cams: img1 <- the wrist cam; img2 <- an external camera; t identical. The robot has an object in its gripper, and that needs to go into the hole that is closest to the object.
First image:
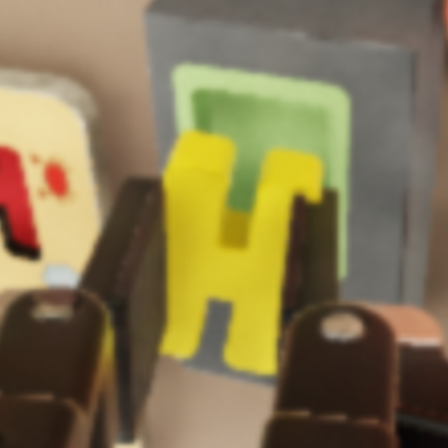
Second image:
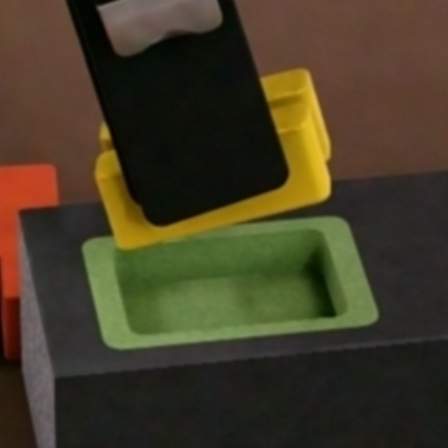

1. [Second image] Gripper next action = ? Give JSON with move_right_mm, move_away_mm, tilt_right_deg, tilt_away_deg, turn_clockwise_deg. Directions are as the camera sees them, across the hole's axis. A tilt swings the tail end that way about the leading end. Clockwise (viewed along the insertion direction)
{"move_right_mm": 0.5, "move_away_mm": -0.1, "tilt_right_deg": 16, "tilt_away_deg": -10, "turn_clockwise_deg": -9}
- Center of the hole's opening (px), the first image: (262, 178)
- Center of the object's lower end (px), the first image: (234, 235)
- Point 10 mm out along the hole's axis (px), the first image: (243, 216)
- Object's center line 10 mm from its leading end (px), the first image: (227, 266)
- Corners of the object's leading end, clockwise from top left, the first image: (179, 127), (325, 156), (285, 334), (150, 307)
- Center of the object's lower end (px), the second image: (226, 196)
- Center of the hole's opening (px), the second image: (228, 280)
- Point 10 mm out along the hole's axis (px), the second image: (229, 225)
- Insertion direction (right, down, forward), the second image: [-0.03, 0.84, 0.54]
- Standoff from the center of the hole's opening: 15.2 mm
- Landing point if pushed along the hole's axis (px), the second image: (225, 280)
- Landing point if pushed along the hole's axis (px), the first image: (263, 176)
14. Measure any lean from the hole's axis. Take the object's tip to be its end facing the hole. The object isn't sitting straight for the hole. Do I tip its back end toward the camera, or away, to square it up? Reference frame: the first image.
Away
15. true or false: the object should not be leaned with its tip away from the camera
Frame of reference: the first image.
true
